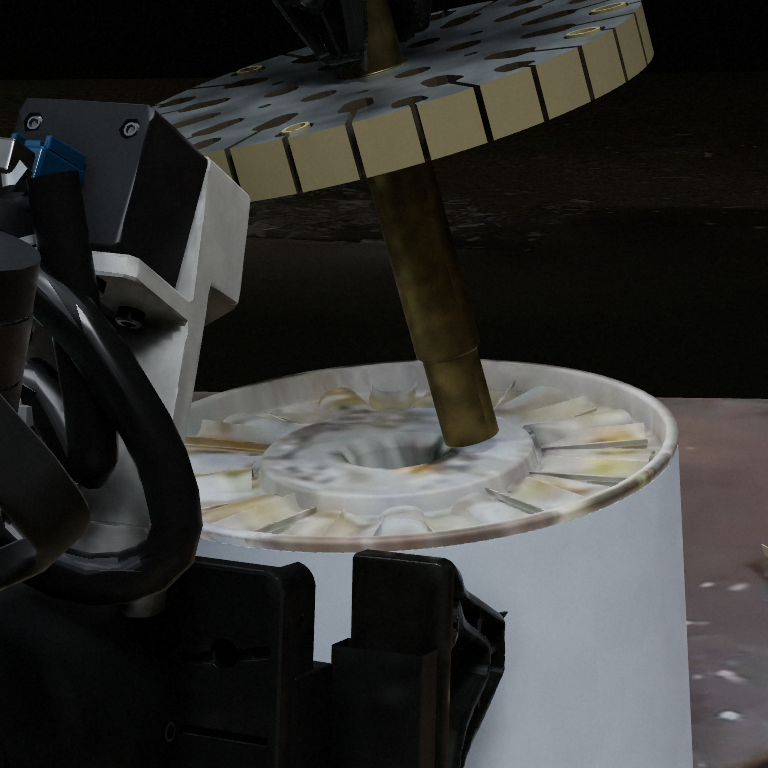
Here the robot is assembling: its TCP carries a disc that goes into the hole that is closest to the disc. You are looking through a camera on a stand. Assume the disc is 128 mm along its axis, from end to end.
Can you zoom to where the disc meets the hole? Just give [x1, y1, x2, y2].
[180, 150, 630, 600]
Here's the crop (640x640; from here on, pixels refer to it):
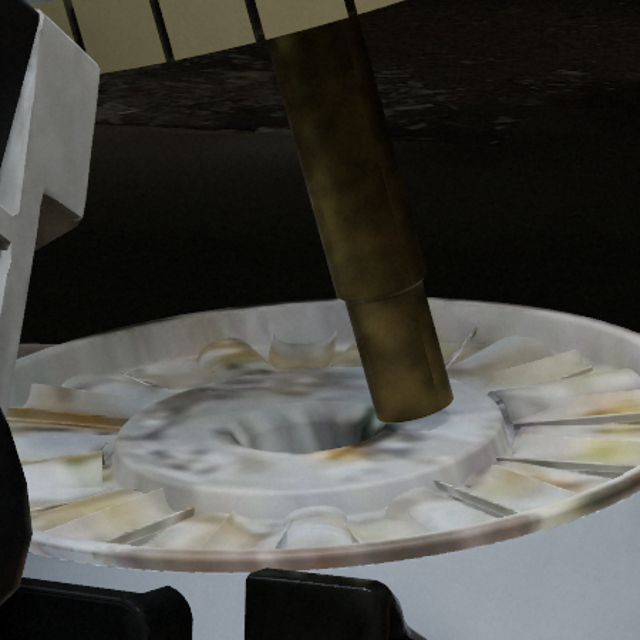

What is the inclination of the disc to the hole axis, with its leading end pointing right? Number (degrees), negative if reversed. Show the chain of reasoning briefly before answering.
Leading end at (415,408)
50 mm back along its center line: (337,121)
If it were straight, that would be at (395,114)
The difference has a component of 58.4 px left
At about 6.2 px/mm, that's 58.4 / 6.2 = 9.4 mm
Its back end leans asin(9.4 / 50) = 11° that way, so its leading end points right
So: 11

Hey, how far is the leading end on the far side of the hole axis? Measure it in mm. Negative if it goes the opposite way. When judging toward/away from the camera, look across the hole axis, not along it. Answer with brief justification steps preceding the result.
Leading end at (415,408), hole at (308,426)
Gap along the axis ≈ 2.2 mm
Pushed straight in, it lands at (416,421)
Its miss has a component of 2.9 px to the near side
Scale that way ≈ 1.92 px/mm
Offset = 2.9 / 1.92 = 1.5 mm
So: -1.5

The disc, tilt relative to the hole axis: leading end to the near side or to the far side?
near side

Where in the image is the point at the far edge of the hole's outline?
(307,402)

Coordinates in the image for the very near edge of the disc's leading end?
(416,420)

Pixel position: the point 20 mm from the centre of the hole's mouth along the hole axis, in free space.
(299,310)
